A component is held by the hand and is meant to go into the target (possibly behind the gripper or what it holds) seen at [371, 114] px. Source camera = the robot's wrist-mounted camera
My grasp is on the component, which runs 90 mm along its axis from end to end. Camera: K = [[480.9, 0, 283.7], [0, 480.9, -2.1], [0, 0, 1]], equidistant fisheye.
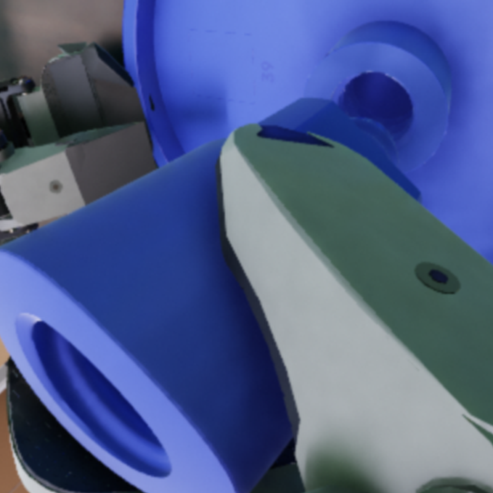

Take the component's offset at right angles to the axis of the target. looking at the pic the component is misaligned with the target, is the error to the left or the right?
to the right
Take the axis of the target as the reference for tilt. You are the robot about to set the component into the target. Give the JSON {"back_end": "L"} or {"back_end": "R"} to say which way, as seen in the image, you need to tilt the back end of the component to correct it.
{"back_end": "R"}
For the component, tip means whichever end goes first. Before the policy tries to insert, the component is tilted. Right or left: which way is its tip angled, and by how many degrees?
Right, 9 degrees
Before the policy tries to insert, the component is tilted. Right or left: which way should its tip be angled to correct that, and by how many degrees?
Left, 9 degrees
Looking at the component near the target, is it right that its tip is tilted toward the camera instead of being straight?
No
